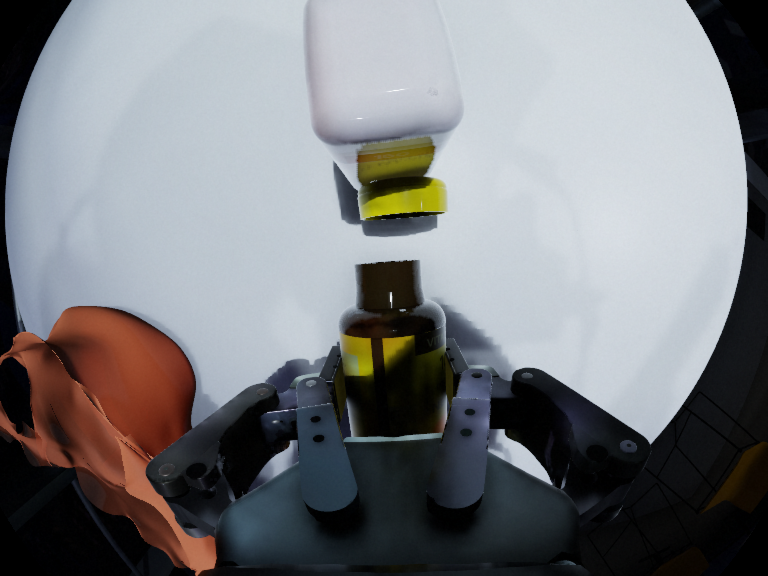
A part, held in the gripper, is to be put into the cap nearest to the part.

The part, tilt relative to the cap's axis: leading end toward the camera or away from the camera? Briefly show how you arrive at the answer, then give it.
Leading end at (387, 261)
50 mm back along its center line: (394, 366)
If it were straight, that would be at (395, 363)
The difference has a component of 3.1 px toward the camera
At about 0.84 px/mm, that's 3.1 / 0.84 = 3.7 mm
Its tail end leans asin(3.7 / 50) = 4° that way, so its leading end points away from the camera
=> Away
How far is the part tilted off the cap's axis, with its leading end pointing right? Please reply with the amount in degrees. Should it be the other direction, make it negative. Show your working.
Leading end at (387, 261)
50 mm back along its center line: (394, 366)
If it were straight, that would be at (395, 363)
The difference has a component of 1.2 px left
At about 2.05 px/mm, that's 1.2 / 2.05 = 0.6 mm
Its tail end leans asin(0.6 / 50) = 1° that way, so its leading end points right
=> 1
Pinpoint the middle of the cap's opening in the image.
(404, 215)
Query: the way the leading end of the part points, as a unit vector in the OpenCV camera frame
[-0.07, -0.99, -0.10]
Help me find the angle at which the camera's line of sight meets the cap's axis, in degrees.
87°
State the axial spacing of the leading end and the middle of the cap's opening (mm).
20.2 mm
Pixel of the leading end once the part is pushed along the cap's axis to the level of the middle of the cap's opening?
(383, 217)
